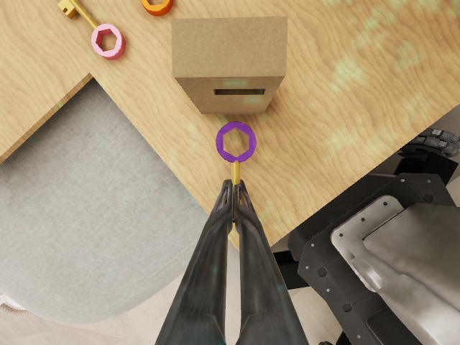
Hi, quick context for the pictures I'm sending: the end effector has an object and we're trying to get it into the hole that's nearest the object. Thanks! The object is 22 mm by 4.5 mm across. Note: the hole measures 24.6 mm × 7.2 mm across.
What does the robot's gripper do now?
Turn the object 7° anticlockwise, as seen from its tail end. Shift the object 2 mm to the right and 9 mm toward the viewer. Then slide it straight in.

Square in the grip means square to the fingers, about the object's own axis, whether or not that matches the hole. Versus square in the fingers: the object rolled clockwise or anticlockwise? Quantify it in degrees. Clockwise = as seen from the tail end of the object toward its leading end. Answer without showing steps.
clockwise, 7°

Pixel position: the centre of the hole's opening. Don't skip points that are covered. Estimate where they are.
(239, 92)

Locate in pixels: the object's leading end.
(235, 122)

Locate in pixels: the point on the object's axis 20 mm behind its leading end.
(235, 159)

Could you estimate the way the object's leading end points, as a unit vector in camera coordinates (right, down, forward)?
[0.00, -1.00, -0.06]

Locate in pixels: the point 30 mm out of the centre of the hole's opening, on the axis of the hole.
(238, 154)

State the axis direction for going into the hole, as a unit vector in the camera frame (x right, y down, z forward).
[0.01, -1.00, -0.07]

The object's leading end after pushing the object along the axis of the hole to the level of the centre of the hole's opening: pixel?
(235, 98)

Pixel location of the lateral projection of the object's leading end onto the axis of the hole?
(238, 118)
